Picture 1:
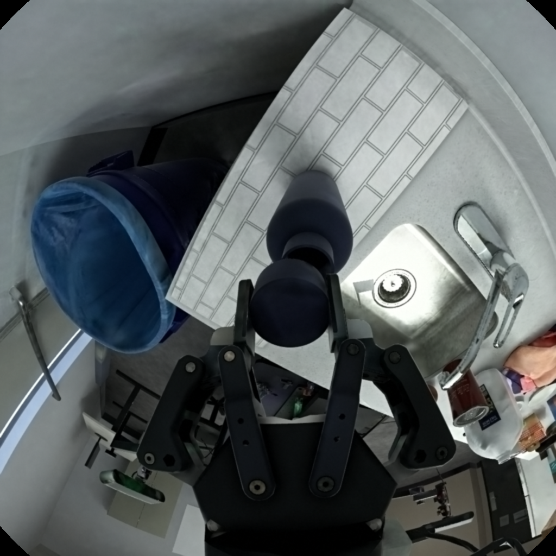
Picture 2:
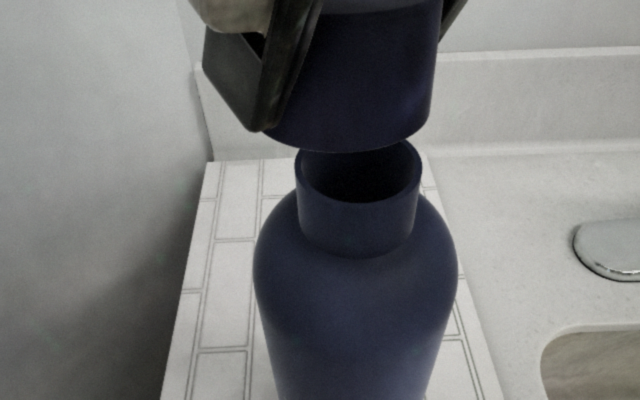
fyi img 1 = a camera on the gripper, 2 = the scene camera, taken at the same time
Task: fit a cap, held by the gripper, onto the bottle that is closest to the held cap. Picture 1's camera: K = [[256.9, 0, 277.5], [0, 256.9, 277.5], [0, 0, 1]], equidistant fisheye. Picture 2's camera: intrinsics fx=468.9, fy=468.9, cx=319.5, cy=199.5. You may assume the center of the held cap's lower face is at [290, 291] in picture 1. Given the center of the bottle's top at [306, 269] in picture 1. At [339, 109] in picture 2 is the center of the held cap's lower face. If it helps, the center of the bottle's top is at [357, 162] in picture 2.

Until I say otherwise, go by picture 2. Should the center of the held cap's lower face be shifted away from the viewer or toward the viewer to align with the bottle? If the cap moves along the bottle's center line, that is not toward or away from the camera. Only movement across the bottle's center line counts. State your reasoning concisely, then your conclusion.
Picture 2: leading end at [339, 109], bottle at [357, 162]
Picture 1: leading end at [290, 291], bottle at [306, 269]
Let g be the gap along the axis, d the offset away from picture 2's camera, and s the offset to the right in picture 2
s ≈ -5.0 mm
In picture 2 it looks 12.6 mm out along the axis: 0.76 g + 0.65 d + 0.02 s = 12.6
In picture 1 it looks 14.1 mm out along the axis: 0.5 g - 0.7 d + 0.51 s = 14.1
Solving: g = 23.0 mm, d = -7.4 mm
Final answer: Away

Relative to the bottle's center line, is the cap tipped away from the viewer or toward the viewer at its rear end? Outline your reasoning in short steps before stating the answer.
If it were straight, the cap would be seen about 56° from end-on
It's seen about 65° from end-on
Its rear end leans 65 - 56 = 9° away from the viewer, so its leading end points toward the viewer
Final answer: Away

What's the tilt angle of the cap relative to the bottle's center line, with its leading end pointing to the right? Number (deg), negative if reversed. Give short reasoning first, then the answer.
Leading end at [339, 109]
20 mm back along its center line: [339, 24]
If it were straight, that would be at [339, 30]
The difference has a component of 0.7 px to the left
At about 4.69 px/mm, that's 0.7 / 4.69 = 0.1 mm
Its rear end leans asin(0.1 / 20) = 0° that way
Final answer: 0

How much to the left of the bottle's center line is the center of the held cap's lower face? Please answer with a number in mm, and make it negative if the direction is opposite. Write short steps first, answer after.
Leading end at [339, 109], bottle at [357, 162]
Gap along the axis ≈ 22.9 mm
Pushed straight on, it lands at [339, 179]
Its miss has a component of 17.9 px to the left
Scale that way ≈ 3.57 px/mm
Offset = 17.9 / 3.57 = 5.0 mm
Final answer: +5.0
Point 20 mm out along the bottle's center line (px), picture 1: [305, 285]
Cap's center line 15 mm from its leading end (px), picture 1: [290, 304]
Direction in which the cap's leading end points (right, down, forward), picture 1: [0.06, -0.42, 0.91]
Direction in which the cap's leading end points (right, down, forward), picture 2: [0.03, 0.81, 0.59]
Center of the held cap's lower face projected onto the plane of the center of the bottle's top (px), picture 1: [294, 271]
